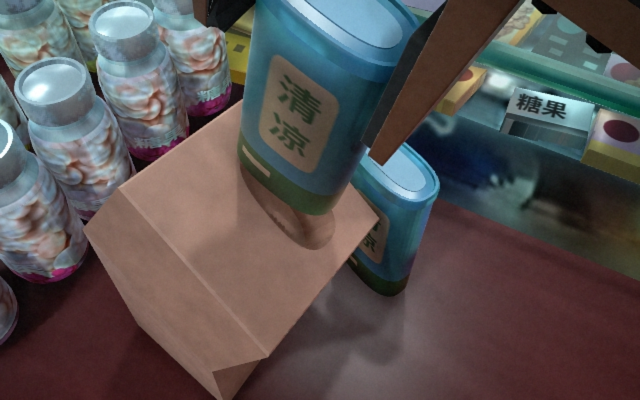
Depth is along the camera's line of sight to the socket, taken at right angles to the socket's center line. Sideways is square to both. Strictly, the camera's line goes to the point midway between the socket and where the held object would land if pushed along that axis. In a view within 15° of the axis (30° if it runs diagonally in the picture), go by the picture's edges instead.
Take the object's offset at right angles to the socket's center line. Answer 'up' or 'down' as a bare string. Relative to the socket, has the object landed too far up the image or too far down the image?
up
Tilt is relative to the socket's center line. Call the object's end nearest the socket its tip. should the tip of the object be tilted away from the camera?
no
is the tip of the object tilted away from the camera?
yes
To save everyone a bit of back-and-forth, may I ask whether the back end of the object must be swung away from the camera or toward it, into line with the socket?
Away
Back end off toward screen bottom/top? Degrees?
Toward screen top, 16°
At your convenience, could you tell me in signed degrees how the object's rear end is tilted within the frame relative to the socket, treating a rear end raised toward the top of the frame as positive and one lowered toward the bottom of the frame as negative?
+16°
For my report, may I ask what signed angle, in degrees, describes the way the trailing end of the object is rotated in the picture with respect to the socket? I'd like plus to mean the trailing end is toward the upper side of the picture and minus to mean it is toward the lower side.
+16°
